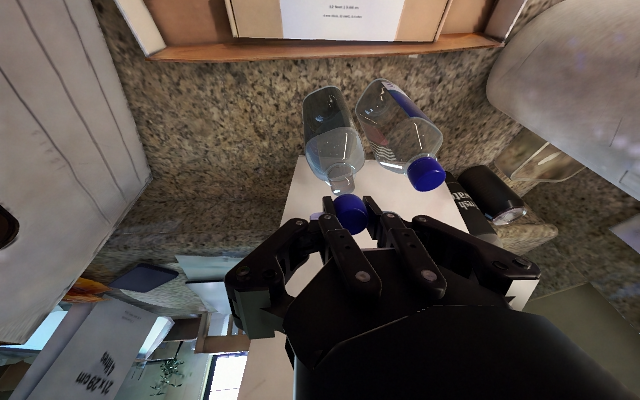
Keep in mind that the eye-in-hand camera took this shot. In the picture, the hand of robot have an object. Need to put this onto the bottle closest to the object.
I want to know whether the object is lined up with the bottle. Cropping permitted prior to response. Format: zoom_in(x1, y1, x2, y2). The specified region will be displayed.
zoom_in(290, 150, 390, 250)
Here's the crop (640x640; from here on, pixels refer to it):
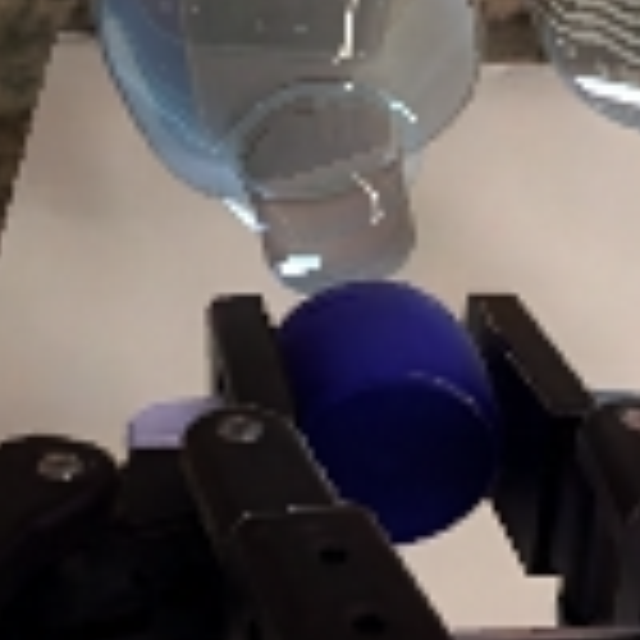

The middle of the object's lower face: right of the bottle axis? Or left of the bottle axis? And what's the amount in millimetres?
Left, 0.7 mm

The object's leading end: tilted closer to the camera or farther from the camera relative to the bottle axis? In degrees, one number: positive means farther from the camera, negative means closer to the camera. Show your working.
If it were straight, the object would be seen about 52° from end-on
It's seen about 37° from end-on
Its back end leans 52 - 37 = 15° closer to the camera, so its leading end points farther from the camera
Answer: 15
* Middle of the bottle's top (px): (340, 247)
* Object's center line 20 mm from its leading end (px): (387, 460)
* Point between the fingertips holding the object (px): (357, 354)
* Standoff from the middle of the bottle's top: 25.0 mm
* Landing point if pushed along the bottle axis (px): (333, 236)
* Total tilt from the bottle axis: 15°
